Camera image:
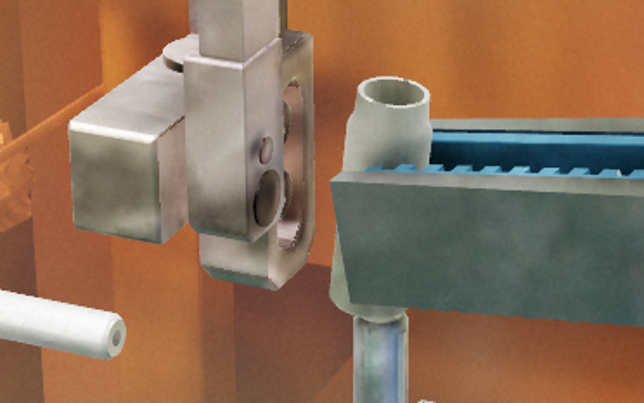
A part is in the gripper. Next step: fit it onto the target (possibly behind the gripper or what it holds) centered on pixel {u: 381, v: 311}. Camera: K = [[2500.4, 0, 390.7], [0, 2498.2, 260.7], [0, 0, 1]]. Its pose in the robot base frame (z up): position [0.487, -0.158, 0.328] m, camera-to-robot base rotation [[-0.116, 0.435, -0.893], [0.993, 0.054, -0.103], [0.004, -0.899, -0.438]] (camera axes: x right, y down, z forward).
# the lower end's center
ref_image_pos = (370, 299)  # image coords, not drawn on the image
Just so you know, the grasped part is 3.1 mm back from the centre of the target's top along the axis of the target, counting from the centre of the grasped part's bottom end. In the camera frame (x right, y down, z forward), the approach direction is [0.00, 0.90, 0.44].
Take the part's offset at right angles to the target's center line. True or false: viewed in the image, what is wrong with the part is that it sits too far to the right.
False
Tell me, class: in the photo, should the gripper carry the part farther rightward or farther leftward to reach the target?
It should carry it farther rightward.
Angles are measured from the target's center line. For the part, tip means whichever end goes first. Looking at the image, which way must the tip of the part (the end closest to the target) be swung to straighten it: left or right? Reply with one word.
right
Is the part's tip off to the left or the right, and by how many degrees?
The left, 6°
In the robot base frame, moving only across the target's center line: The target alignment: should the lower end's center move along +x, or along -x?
-x
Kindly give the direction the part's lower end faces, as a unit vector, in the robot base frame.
[-0.04, -0.10, -0.99]
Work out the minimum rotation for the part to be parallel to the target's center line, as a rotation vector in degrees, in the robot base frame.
[6, -2, 0]
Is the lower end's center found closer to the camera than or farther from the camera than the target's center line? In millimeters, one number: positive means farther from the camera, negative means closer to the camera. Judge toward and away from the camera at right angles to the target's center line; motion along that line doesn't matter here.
-3
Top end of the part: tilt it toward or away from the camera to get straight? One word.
away
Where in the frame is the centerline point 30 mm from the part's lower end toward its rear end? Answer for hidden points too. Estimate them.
(393, 95)
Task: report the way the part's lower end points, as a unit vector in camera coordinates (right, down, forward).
[-0.10, 0.87, 0.48]
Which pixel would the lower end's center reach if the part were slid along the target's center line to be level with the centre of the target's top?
(370, 320)
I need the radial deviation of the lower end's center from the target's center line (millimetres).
3 mm
